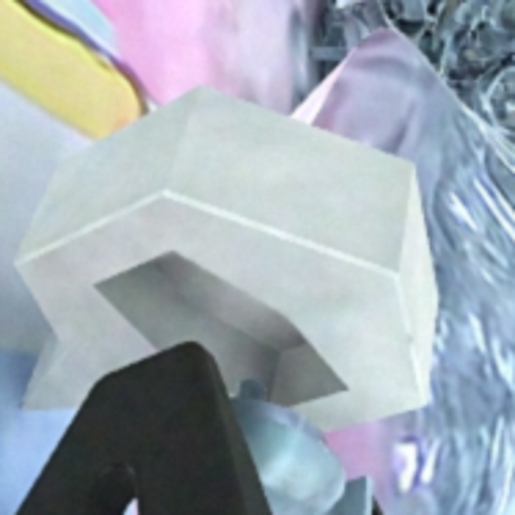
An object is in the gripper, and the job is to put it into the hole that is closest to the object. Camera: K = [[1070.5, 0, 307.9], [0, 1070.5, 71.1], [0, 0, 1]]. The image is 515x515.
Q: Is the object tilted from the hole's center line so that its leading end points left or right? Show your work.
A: Leading end at (251, 386)
10 mm back along its center line: (241, 461)
If it were straight, that would be at (233, 461)
The difference has a component of 7.8 px right
At about 8.43 px/mm, that's 7.8 / 8.43 = 0.9 mm
Its tail end leans asin(0.9 / 10) = 5° that way, so its leading end points left
So: Left

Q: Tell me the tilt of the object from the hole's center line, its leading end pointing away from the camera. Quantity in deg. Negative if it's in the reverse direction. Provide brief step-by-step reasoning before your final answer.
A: Leading end at (251, 386)
10 mm back along its center line: (241, 461)
If it were straight, that would be at (233, 461)
The difference has a component of 1.4 px towards the camera
At about 3.83 px/mm, that's 1.4 / 3.83 = 0.4 mm
Its tail end leans asin(0.4 / 10) = 2° that way, so its leading end points away from the camera
So: 2

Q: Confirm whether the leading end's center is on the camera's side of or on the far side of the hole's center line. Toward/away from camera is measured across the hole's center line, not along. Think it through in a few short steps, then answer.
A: Leading end at (251, 386), hole at (223, 338)
Gap along the axis ≈ 7.3 mm
Pushed straight in, it lands at (263, 337)
Its miss has a component of 11.2 px towards the camera
Scale that way ≈ 4.07 px/mm
Offset = 11.2 / 4.07 = 2.8 mm
So: Camera's side

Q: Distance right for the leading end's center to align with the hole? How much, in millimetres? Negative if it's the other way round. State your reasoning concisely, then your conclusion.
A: Leading end at (251, 386), hole at (223, 338)
Gap along the axis ≈ 7.3 mm
Pushed straight in, it lands at (263, 337)
Its miss has a component of 38.3 px right
Scale that way ≈ 7.62 px/mm
Offset = 38.3 / 7.62 = 5.0 mm
So: -5.0
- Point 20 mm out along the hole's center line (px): (184, 482)
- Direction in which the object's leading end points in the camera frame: [0.08, -0.67, 0.74]
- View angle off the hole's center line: 59°
